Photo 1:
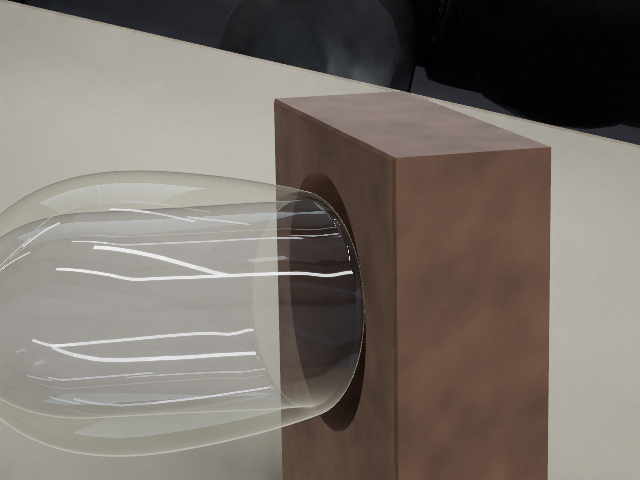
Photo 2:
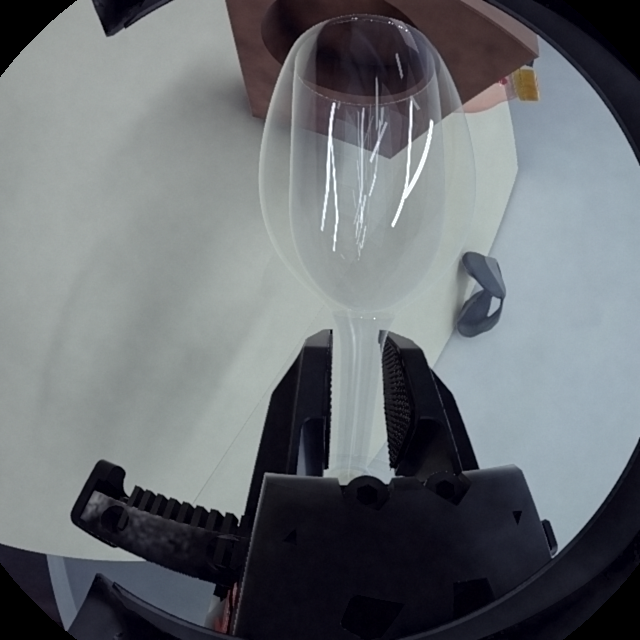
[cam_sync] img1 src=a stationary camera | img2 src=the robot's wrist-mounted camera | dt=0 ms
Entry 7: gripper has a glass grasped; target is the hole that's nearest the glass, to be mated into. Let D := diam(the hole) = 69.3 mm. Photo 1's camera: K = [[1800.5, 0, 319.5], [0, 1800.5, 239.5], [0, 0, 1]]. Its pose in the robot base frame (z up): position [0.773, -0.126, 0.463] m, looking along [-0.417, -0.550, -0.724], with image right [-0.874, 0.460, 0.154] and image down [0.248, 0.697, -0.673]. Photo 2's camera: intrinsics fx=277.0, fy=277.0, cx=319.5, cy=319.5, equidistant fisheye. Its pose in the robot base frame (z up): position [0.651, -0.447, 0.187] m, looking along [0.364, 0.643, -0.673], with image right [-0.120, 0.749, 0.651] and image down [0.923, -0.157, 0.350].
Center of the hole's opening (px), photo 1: (325, 301)
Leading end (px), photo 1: (305, 303)
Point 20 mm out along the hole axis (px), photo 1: (252, 307)
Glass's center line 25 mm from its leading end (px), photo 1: (220, 308)
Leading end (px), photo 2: (365, 67)
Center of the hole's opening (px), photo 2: (342, 49)
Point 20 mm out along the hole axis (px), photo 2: (328, 81)
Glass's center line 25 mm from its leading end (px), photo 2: (366, 114)
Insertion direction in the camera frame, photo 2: [0.29, -0.93, -0.20]
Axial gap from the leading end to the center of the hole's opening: 8.5 mm
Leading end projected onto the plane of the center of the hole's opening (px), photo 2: (370, 54)
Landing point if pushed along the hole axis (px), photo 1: (337, 300)

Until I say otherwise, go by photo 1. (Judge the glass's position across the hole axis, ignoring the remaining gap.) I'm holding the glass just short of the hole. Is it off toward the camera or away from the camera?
It's off toward the camera.

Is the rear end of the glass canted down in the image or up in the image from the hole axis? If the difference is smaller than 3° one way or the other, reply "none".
none

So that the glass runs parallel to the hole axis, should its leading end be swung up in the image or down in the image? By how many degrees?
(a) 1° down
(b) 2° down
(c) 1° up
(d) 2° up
d

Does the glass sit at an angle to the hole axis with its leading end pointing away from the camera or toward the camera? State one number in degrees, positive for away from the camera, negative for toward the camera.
+15

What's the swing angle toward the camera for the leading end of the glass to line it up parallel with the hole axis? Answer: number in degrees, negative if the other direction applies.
+15
